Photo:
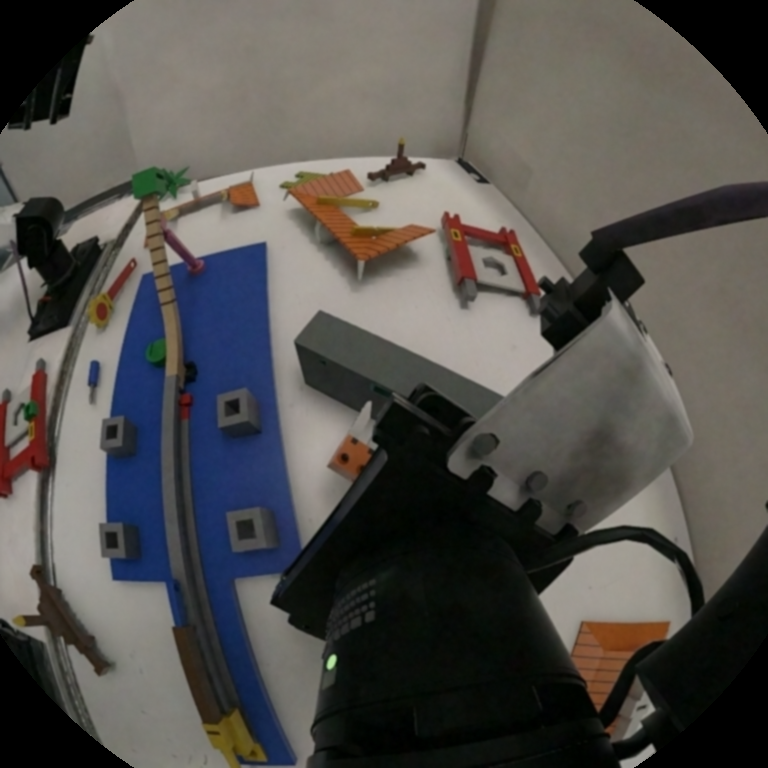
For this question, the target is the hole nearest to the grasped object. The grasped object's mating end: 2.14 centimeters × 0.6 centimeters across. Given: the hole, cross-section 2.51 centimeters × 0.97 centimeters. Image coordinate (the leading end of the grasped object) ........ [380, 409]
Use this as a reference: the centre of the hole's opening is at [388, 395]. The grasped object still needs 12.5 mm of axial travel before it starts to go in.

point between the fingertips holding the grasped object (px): [373, 507]
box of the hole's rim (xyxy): [372, 384, 405, 406]
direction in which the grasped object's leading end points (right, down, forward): [0.43, -0.72, 0.54]
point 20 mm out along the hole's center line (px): [375, 418]
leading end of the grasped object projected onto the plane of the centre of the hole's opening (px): [388, 395]
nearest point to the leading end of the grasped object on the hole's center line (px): [380, 409]
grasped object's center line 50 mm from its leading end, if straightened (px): [343, 473]

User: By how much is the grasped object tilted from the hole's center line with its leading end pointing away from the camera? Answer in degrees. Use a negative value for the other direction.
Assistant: 5.6

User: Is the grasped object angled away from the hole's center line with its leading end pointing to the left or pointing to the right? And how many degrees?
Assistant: left, 0.4°

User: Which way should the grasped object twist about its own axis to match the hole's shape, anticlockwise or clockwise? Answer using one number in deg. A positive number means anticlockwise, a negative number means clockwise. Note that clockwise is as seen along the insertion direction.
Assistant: 16.2

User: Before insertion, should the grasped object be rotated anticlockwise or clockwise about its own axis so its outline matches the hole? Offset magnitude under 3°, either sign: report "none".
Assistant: anticlockwise

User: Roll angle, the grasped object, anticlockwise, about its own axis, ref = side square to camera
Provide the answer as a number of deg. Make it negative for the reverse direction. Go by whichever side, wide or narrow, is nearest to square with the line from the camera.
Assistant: -8.5

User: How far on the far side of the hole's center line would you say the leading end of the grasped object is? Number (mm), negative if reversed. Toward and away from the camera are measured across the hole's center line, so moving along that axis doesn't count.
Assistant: 0.5
